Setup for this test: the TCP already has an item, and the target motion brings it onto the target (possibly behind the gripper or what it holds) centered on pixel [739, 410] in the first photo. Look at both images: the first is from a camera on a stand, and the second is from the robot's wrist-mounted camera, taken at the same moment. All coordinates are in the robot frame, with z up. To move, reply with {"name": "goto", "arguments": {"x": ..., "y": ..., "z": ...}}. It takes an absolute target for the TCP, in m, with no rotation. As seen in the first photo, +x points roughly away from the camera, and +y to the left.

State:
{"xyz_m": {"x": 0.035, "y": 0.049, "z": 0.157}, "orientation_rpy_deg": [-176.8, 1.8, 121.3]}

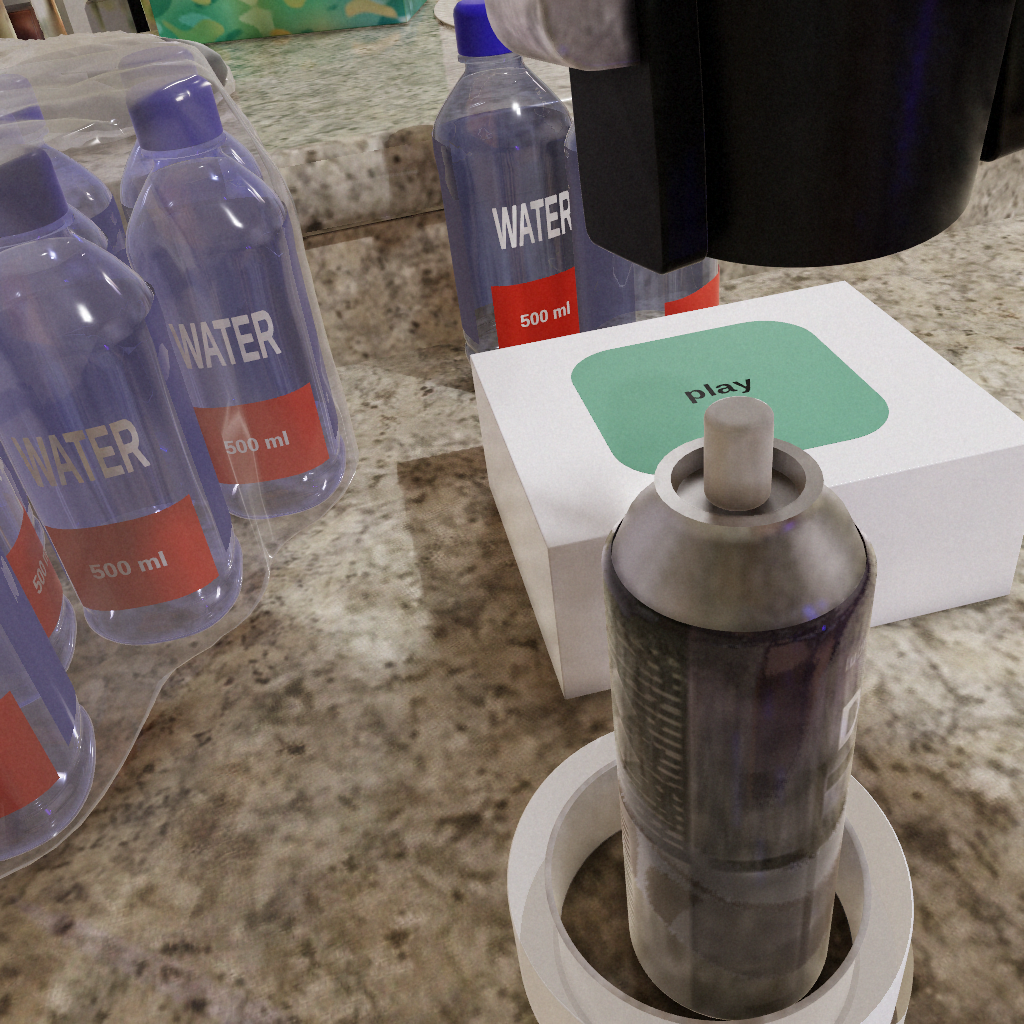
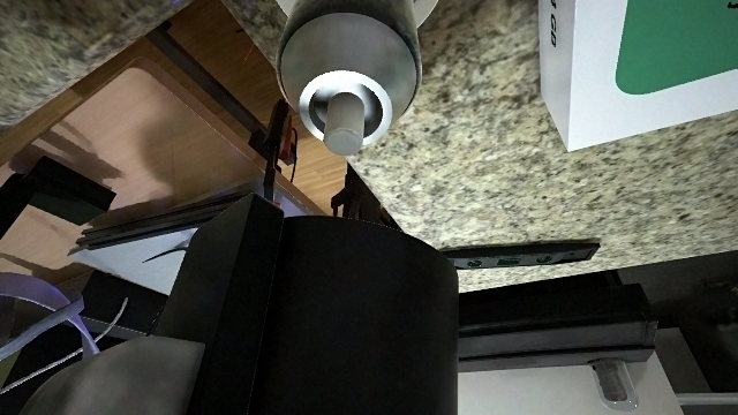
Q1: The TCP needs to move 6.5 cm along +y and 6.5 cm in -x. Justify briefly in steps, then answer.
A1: Now at {"x": 0.035, "y": 0.049, "z": 0.157}
Move by {"x": -0.065, "y": 0.065, "z": 0.000}
x: 0.035 - 0.065 = -0.030
y: 0.049 + 0.065 = 0.114
z: 0.157 + 0.000 = 0.157
Final answer: {"name": "goto", "arguments": {"x": -0.030, "y": 0.114, "z": 0.157}}
